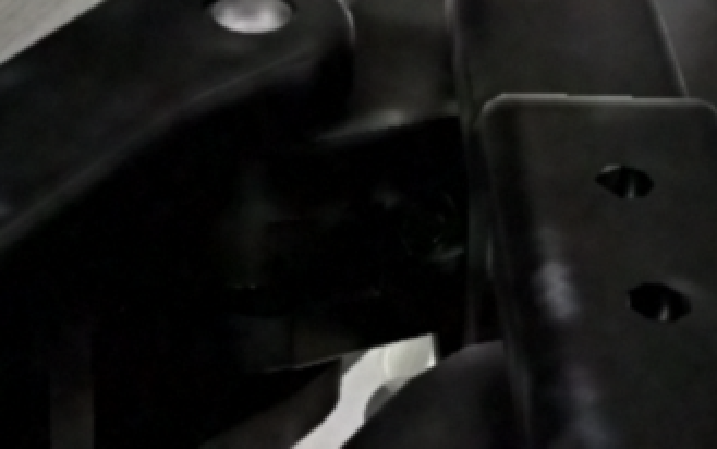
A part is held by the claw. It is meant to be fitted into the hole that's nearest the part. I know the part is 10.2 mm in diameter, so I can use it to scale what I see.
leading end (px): x=412, y=365
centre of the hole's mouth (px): x=404, y=414
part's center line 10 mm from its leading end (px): x=418, y=350
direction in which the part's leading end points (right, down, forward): [0.02, 0.48, 0.88]
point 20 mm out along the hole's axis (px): x=369, y=345
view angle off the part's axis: 13 deg
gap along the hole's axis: 2.6 mm
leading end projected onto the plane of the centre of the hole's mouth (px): x=416, y=374
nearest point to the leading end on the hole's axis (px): x=400, y=405
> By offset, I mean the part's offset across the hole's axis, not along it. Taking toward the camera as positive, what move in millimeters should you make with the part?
5.1 mm
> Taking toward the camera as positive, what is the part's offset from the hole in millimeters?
-5.1 mm
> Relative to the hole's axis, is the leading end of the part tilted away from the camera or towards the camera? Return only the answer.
away
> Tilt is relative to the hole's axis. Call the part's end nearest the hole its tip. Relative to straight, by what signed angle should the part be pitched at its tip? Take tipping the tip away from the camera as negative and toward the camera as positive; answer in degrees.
+24°
